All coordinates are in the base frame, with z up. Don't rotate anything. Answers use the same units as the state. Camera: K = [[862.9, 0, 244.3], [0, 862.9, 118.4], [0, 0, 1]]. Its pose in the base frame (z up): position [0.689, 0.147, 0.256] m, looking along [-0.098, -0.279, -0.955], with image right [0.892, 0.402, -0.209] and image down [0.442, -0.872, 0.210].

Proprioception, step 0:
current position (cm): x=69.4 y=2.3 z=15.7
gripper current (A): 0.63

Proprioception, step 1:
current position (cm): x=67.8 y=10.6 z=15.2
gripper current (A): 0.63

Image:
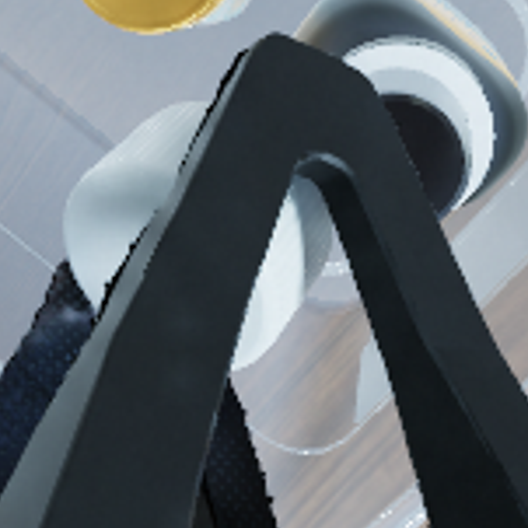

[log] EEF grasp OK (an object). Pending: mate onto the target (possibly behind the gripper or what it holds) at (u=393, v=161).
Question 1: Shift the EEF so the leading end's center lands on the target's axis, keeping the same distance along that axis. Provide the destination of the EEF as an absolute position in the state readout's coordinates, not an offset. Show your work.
Now at x=67.8 y=10.6 z=15.2
Move by x=1.8 y=1.1 z=0.0
x: 67.8 + 1.8 = 69.6
y: 10.6 + 1.1 = 11.7
z: 15.2 + 0.0 = 15.2
So: x=69.6 y=11.7 z=15.2
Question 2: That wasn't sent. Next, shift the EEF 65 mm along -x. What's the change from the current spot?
x=-6.5 y=0.0 z=0.0
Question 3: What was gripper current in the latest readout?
0.63 A
